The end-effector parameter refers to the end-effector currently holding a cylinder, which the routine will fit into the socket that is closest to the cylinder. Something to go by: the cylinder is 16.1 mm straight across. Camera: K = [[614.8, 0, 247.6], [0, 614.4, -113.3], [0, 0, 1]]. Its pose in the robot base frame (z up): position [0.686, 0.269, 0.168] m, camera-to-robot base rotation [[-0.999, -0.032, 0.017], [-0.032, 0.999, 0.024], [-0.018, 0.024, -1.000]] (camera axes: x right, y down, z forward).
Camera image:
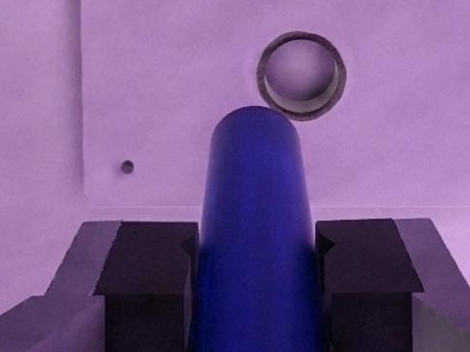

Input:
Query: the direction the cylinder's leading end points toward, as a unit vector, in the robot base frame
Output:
[0.02, -0.12, -0.99]
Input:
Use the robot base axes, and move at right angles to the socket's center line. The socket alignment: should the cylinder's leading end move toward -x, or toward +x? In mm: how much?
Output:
-x, 11 mm
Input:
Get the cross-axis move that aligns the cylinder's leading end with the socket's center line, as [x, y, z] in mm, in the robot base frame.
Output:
[-11.3, 2.1, 0.0]
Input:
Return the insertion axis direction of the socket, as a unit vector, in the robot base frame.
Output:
[0.00, 0.00, -1.00]
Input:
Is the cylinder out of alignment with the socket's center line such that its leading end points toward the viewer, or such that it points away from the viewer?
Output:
toward
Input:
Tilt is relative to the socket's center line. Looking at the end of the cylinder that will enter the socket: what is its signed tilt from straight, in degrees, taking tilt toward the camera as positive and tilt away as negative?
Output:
7°
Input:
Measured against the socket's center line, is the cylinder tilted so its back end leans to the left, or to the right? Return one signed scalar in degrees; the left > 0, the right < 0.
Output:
0
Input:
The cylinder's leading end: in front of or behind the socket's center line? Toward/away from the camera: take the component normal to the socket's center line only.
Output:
in front
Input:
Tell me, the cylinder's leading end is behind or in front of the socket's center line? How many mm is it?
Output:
in front, 4 mm
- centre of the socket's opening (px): (301, 76)
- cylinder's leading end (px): (255, 146)
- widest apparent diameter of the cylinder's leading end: 91 px
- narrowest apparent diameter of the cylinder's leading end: 83 px
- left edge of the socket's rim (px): (264, 80)
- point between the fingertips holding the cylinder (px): (257, 267)
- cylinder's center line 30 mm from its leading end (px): (256, 278)
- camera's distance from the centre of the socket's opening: 16.1 cm
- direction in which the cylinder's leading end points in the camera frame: [0.01, -0.15, 0.99]
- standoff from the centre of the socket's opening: 45 mm
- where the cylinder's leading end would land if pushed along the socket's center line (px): (256, 66)
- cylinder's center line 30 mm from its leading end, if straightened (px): (254, 251)
